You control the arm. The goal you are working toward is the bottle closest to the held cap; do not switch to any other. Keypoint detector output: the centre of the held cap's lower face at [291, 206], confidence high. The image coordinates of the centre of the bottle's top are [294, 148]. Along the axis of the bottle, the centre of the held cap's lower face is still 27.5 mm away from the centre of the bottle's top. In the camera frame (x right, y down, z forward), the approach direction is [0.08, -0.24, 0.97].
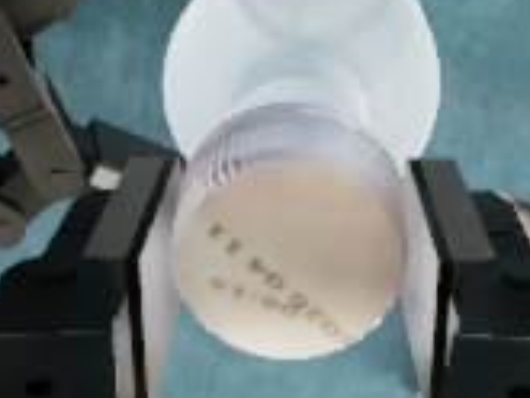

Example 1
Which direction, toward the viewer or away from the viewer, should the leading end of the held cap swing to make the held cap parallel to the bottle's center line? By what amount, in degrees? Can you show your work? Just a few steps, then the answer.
If it were straight, the held cap would be seen about 22° from end-on
It's seen about 26° from end-on
Its tail end leans 26 - 22 = 4° away from the viewer, so its leading end points toward the viewer
Answer: 4° away
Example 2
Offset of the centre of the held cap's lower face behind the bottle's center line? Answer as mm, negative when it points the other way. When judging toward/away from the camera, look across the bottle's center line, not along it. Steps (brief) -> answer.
Leading end at [291, 206], bottle at [294, 148]
Gap along the axis ≈ 27.5 mm
Pushed straight on, it lands at [296, 145]
Its miss has a component of 3.1 px toward the viewer
Scale that way ≈ 5.53 px/mm
Offset = 3.1 / 5.53 = 0.6 mm
Answer: -0.6
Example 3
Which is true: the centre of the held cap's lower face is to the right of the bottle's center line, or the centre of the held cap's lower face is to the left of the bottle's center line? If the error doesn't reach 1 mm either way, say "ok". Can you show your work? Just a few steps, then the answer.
Leading end at [291, 206], bottle at [294, 148]
Gap along the axis ≈ 27.5 mm
Pushed straight on, it lands at [296, 145]
Its miss has a component of 1.5 px to the right
Scale that way ≈ 5.85 px/mm
Offset = 1.5 / 5.85 = 0.3 mm
Answer: ok
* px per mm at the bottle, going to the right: 5.8
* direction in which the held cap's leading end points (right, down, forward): [0.06, -0.30, 0.95]
